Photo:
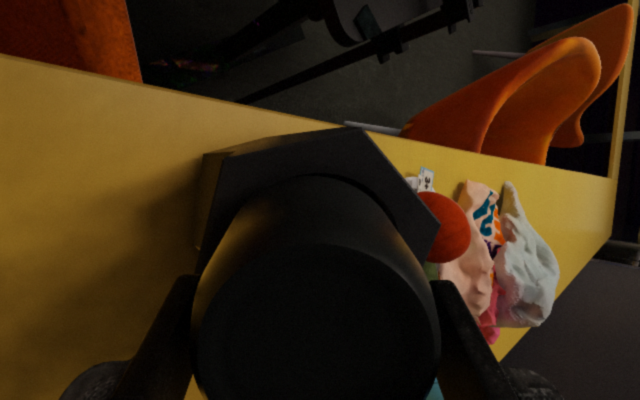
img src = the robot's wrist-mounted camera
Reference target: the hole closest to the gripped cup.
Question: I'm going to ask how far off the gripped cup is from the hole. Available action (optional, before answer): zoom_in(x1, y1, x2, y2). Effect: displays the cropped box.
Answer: zoom_in(170, 40, 530, 400)
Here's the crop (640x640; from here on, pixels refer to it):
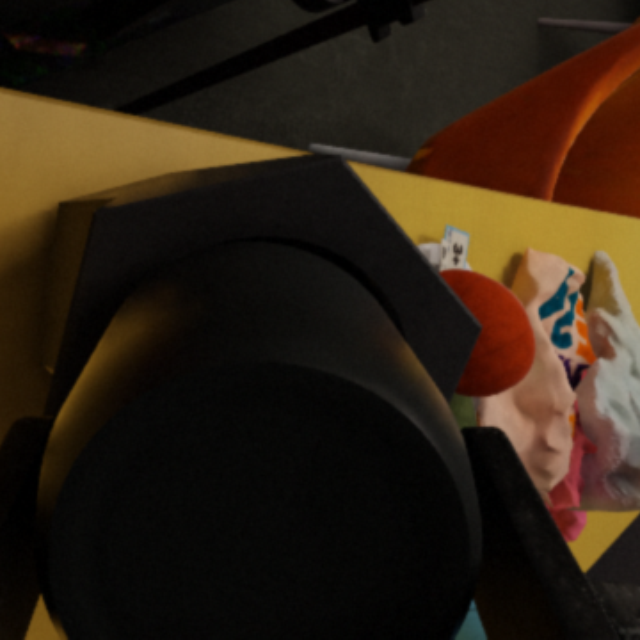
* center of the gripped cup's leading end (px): (253, 394)
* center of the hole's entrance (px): (265, 380)
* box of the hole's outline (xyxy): [112, 236, 408, 505]
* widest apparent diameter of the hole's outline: 297 px
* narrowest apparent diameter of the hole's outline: 267 px
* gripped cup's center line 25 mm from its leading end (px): (253, 431)
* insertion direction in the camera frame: [-0.10, -0.25, 0.96]
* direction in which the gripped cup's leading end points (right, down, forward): [-0.03, -0.11, 0.99]
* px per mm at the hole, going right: 3.6
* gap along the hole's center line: 0.9 cm
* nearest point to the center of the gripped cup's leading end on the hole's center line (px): (268, 394)
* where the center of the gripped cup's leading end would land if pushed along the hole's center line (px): (250, 380)

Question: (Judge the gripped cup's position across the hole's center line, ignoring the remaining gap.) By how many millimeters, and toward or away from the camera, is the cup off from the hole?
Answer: 1 mm toward the camera.

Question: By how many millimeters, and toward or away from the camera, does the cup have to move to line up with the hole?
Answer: 1 mm away from the camera.

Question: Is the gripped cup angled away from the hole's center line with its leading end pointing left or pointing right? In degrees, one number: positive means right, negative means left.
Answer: 3

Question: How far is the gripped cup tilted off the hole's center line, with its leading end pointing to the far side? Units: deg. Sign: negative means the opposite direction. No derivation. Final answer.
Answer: 9

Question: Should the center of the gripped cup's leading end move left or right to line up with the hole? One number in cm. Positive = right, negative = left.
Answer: 0.4

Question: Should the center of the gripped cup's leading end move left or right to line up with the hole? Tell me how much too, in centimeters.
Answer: 0.4 cm right
